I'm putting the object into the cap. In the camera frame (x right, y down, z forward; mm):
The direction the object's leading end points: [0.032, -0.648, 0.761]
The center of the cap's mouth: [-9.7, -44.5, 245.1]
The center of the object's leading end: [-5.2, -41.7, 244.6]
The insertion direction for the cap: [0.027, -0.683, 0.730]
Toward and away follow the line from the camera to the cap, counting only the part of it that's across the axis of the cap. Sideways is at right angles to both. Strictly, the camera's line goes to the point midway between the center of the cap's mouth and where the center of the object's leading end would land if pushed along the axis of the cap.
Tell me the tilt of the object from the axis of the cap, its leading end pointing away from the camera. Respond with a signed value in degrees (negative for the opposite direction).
3
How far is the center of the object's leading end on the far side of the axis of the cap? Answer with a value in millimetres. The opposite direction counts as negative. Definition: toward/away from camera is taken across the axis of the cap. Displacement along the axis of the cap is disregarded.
1.3
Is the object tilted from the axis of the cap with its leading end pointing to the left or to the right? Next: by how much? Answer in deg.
Right, 1°
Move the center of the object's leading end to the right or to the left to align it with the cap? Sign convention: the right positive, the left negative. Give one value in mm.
-4.7
